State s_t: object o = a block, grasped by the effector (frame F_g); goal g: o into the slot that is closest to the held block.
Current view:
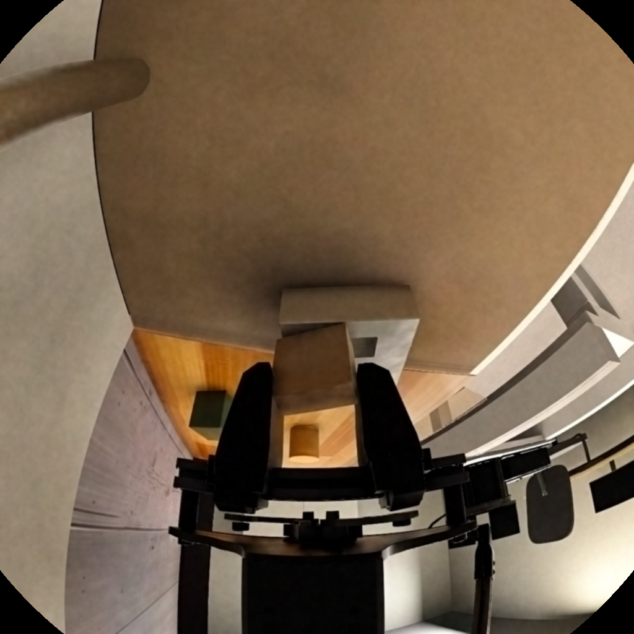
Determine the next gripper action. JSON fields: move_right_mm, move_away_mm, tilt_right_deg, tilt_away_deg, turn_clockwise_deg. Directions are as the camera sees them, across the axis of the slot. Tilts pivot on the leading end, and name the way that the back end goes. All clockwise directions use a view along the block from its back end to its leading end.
{"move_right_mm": 11.5, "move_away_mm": 7.7, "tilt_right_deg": 0, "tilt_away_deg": 7, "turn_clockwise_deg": 15}
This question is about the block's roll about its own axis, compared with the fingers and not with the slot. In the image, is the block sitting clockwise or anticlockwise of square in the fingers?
anticlockwise
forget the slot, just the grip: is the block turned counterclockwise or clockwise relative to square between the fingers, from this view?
counterclockwise
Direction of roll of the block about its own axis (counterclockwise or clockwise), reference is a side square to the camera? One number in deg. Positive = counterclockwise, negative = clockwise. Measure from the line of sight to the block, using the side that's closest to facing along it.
+18.3
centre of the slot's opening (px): x=342, y=348
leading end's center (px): x=314, y=342
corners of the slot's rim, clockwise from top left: x=306, y=339, x=378, y=336, x=374, y=357, x=308, y=359
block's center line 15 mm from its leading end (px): x=314, y=370
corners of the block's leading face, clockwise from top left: x=275, y=338, x=345, y=322, x=353, y=346, x=288, y=360
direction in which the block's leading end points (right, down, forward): [0.00, -0.64, 0.77]
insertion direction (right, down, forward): [0.00, -0.73, 0.68]
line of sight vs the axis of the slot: 54.0 degrees
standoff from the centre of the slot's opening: 2 mm
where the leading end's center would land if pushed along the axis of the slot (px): x=314, y=339
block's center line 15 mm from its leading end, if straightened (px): x=314, y=373
